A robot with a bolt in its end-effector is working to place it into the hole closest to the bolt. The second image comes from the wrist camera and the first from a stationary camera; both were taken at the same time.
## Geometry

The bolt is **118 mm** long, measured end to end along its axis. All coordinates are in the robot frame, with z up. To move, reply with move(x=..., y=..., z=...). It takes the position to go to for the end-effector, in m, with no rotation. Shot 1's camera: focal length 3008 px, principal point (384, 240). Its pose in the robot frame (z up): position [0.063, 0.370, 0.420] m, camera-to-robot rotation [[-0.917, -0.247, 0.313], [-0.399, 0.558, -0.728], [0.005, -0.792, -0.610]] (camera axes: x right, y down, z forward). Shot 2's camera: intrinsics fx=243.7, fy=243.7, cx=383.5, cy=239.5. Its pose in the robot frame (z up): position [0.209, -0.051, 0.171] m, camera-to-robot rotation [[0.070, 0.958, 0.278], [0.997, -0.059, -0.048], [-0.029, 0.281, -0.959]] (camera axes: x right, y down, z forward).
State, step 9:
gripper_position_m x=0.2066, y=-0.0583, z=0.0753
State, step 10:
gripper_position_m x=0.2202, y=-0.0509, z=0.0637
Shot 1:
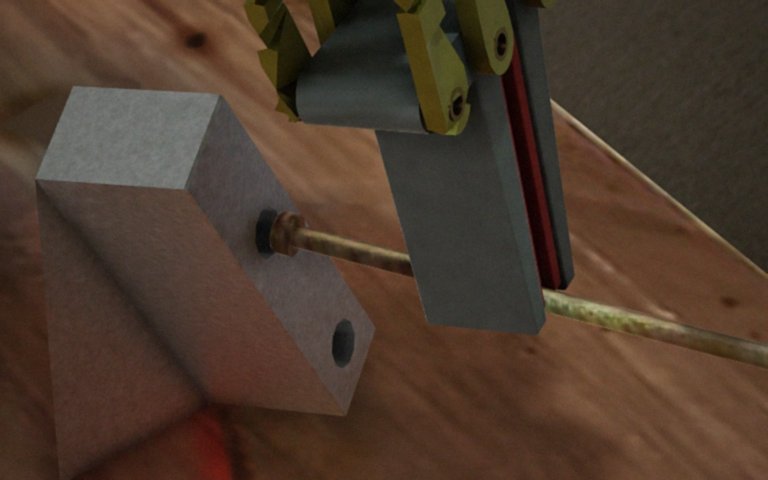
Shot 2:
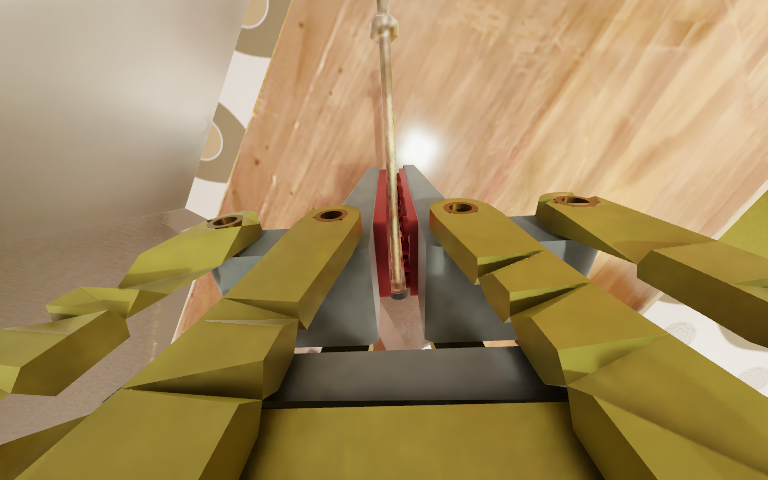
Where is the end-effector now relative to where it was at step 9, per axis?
x=0.0136, y=0.0074, z=-0.0116
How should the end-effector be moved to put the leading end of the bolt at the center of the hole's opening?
move(x=0.2220, y=-0.0505, z=0.0630)
